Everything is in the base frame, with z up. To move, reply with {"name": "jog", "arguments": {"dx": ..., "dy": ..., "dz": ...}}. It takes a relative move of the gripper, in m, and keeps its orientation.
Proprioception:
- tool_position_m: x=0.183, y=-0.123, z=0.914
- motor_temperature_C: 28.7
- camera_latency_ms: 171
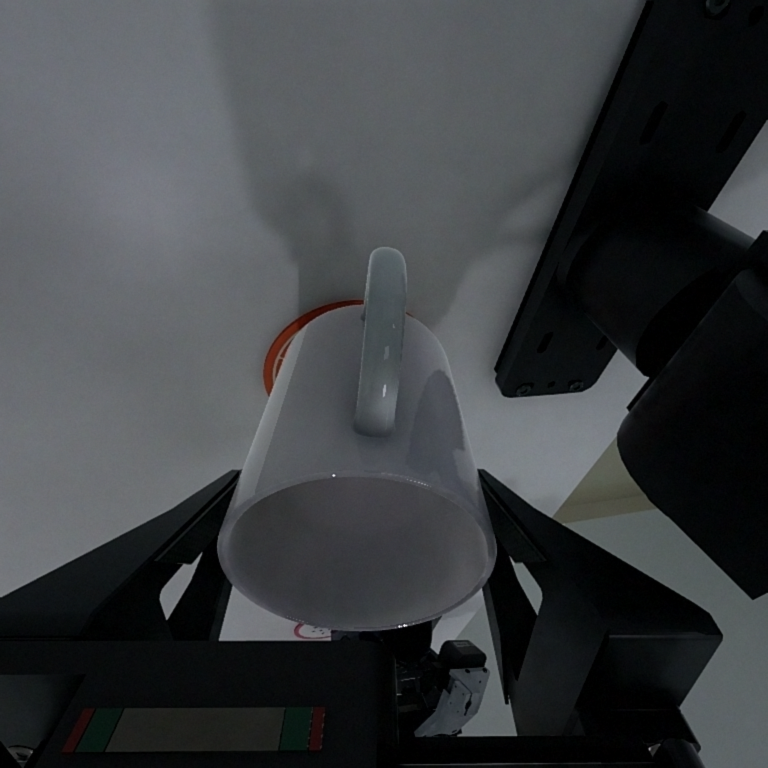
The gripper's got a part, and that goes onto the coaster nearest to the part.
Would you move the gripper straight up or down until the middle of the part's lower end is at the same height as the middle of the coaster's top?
{"name": "jog", "arguments": {"dx": 0.000, "dy": 0.000, "dz": -0.035}}
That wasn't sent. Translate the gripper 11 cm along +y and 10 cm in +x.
{"name": "jog", "arguments": {"dx": 0.100, "dy": 0.110, "dz": 0.000}}
